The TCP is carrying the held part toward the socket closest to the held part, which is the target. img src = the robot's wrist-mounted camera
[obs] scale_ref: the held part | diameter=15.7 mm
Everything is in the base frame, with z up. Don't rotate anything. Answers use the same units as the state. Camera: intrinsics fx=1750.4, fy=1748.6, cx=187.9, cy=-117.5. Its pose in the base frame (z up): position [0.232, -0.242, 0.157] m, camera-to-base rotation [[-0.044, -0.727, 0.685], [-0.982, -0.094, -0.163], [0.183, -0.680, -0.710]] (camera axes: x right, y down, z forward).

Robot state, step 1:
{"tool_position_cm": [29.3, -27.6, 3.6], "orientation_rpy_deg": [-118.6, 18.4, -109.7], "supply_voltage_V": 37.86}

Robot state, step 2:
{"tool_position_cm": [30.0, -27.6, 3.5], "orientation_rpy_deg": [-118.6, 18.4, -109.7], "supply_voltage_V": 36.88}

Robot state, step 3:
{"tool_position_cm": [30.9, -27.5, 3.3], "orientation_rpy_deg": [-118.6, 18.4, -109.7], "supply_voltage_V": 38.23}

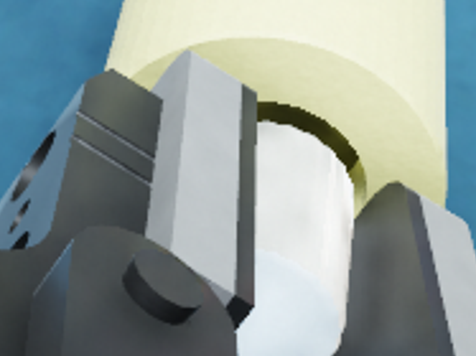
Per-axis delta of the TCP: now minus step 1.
[1.6, 0.1, -0.3]
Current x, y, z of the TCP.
[30.9, -27.5, 3.3]
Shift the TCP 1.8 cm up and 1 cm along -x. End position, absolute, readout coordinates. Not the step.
[29.9, -27.5, 5.1]
